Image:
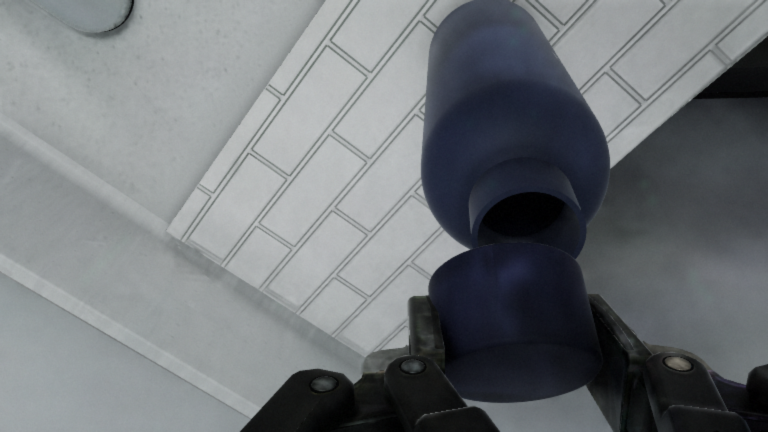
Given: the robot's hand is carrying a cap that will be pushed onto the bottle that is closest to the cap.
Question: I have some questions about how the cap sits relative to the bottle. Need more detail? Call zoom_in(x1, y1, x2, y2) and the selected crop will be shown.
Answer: zoom_in(290, 70, 630, 410)
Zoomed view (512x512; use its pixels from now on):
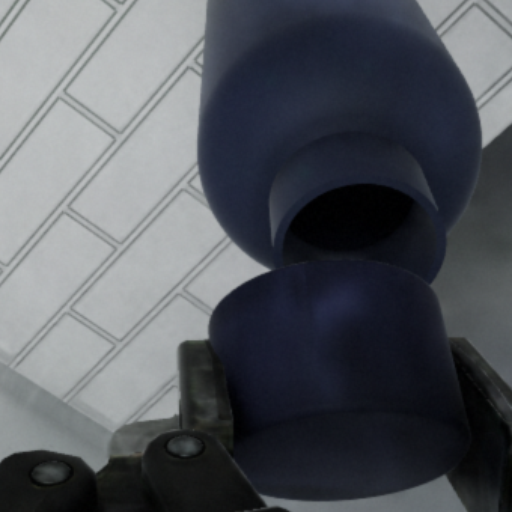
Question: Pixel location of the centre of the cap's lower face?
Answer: [321, 319]
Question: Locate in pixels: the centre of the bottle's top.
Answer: [358, 250]
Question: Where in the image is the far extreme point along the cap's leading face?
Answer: [334, 369]
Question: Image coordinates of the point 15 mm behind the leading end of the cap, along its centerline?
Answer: [332, 393]
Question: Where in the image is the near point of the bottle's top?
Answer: [345, 176]
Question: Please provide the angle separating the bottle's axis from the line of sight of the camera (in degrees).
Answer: 33
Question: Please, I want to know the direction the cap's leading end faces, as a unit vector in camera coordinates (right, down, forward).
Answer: [-0.01, -0.80, 0.59]
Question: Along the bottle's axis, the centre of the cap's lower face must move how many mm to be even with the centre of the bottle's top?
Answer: 28.3 mm
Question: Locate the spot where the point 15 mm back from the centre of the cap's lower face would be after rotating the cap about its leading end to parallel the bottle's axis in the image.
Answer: [329, 372]
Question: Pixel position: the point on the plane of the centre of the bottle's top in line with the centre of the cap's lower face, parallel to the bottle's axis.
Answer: [309, 239]
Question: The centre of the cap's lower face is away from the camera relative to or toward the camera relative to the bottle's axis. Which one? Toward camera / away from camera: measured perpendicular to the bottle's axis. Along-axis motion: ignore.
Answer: Toward
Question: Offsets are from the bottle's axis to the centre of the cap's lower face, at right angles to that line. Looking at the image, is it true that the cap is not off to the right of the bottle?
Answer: Yes
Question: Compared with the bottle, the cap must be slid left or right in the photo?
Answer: Right
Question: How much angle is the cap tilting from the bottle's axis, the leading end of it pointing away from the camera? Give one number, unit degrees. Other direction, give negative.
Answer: -24
